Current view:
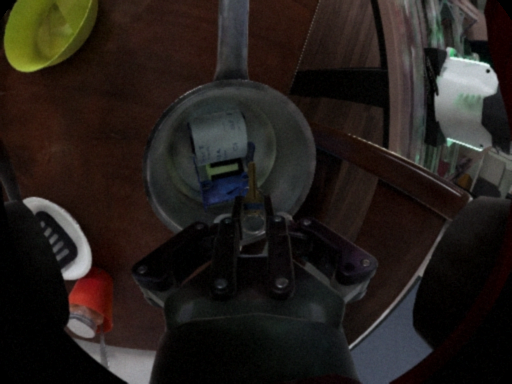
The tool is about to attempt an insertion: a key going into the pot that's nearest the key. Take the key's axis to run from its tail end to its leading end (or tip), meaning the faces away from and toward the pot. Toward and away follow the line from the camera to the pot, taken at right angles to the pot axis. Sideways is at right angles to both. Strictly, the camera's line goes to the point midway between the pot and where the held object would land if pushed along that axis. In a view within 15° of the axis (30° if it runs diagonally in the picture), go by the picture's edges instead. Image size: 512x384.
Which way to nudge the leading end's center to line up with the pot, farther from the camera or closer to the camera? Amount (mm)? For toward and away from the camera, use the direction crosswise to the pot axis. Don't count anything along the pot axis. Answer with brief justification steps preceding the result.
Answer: Leading end at [252, 210], pot at [236, 175]
Gap along the axis ≈ 6.5 mm
Pushed straight in, it lands at [250, 207]
Its miss has a component of 35.0 px farther from the camera
Scale that way ≈ 1.0 px/mm
Offset = 35.0 / 1.0 = 35.0 mm
Answer: 35.0 mm closer
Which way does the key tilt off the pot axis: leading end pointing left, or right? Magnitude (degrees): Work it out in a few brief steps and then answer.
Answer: Leading end at [252, 210]
10 mm back along its center line: [252, 216]
If it were straight, that would be at [256, 216]
The difference has a component of 3.0 px left
At about 1.18 px/mm, that's 3.0 / 1.18 = 2.5 mm
Its tail end leans asin(2.5 / 10) = 14° that way, so its leading end points right
Answer: 14 degrees right
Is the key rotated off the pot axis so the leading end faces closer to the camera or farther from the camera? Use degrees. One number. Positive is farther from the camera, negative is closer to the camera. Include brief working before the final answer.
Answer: Leading end at [252, 210]
10 mm back along its center line: [252, 216]
If it were straight, that would be at [256, 216]
The difference has a component of 1.4 px closer to the camera
At about 0.94 px/mm, that's 1.4 / 0.94 = 1.5 mm
Its tail end leans asin(1.5 / 10) = 9° that way, so its leading end points farther from the camera
Answer: 9
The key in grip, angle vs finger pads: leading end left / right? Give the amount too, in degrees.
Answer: Unclear from this view: somewhere between 8 degrees left and 35 degrees right. A closer look or another angle would help.
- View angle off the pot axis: 25 degrees
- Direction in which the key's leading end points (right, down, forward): [-0.01, -0.43, 0.90]
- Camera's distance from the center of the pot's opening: 17.6 cm
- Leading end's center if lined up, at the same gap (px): [237, 178]
